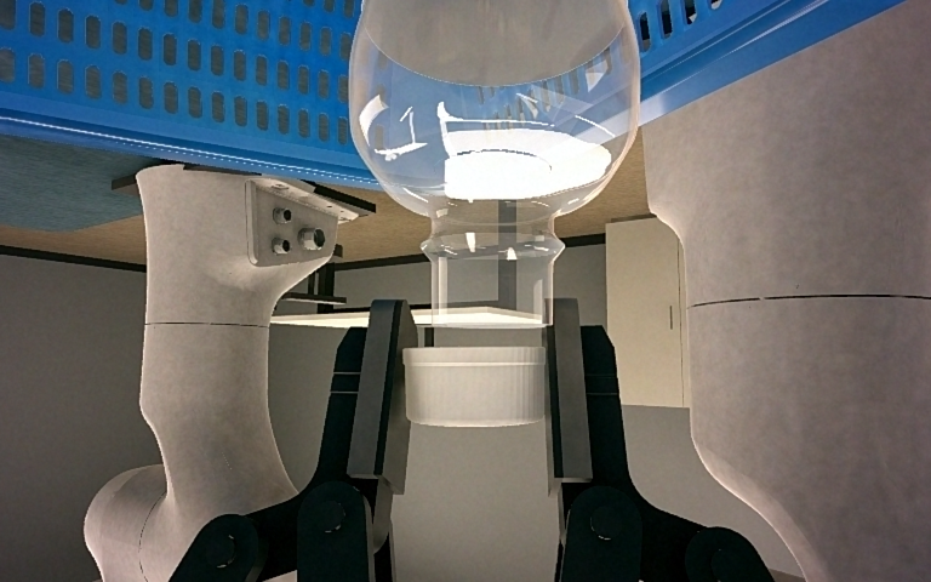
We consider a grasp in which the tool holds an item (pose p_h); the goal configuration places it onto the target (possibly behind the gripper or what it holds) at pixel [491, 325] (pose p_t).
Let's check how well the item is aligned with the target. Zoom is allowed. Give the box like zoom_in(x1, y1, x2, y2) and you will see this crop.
zoom_in(370, 260, 620, 510)
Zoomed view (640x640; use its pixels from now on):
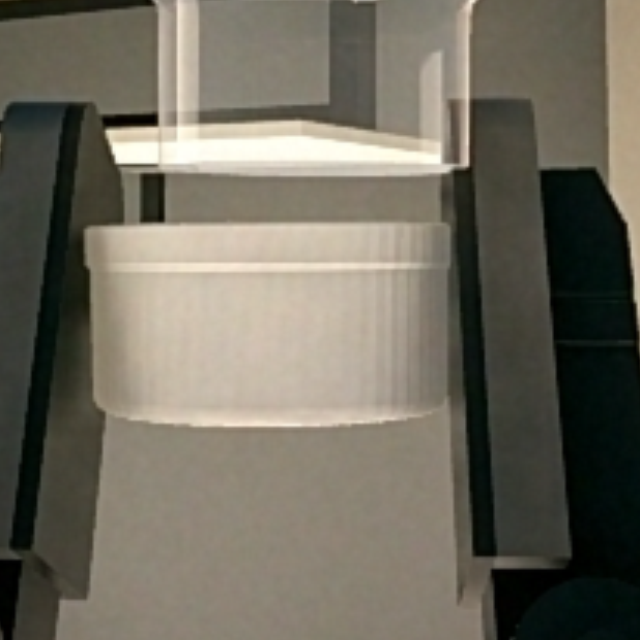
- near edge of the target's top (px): (315, 159)
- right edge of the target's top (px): (470, 169)
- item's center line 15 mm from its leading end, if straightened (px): (267, 408)

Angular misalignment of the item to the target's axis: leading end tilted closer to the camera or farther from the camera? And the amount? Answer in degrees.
farther, 1°
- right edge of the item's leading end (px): (452, 225)
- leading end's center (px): (268, 226)
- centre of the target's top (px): (312, 168)
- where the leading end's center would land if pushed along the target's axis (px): (269, 171)

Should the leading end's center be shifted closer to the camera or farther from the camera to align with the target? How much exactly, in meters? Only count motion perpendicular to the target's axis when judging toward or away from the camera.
Can't tell exactly from this view: somewhere between 0.0180 m closer and 0.0000 m. I'd look again from closer, or from another side.
